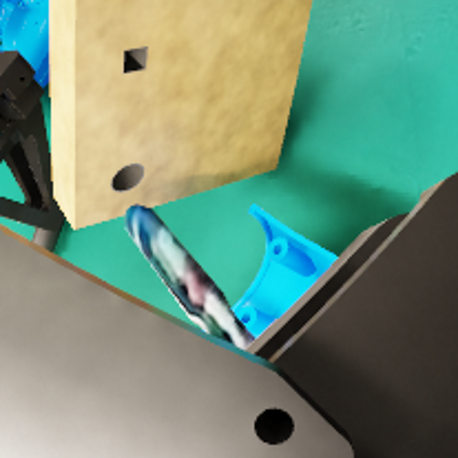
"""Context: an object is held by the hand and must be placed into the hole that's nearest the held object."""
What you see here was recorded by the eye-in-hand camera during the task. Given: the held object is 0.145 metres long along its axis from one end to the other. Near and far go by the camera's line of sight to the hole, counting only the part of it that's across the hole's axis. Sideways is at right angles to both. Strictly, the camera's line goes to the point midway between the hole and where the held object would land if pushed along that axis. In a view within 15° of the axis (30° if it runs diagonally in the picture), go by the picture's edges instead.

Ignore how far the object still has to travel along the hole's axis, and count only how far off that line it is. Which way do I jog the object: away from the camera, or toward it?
toward
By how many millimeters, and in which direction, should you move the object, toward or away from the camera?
4 mm toward the camera
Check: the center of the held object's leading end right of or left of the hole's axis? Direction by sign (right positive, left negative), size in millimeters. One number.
-6
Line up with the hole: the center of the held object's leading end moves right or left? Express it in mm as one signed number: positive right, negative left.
6
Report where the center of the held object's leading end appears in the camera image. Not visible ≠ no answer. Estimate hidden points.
(132, 210)
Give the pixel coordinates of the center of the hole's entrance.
(127, 178)
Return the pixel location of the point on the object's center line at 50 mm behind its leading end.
(206, 304)
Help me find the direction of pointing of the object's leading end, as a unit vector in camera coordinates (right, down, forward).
[-0.48, -0.48, 0.73]
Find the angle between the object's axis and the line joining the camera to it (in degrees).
49°
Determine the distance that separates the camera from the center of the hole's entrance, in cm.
22.1 cm
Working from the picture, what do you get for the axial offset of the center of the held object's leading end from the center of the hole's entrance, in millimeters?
11 mm
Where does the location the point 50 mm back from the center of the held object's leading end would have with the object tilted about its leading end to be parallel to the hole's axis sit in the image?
(204, 306)
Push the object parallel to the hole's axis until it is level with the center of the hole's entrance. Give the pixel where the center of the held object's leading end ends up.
(119, 192)
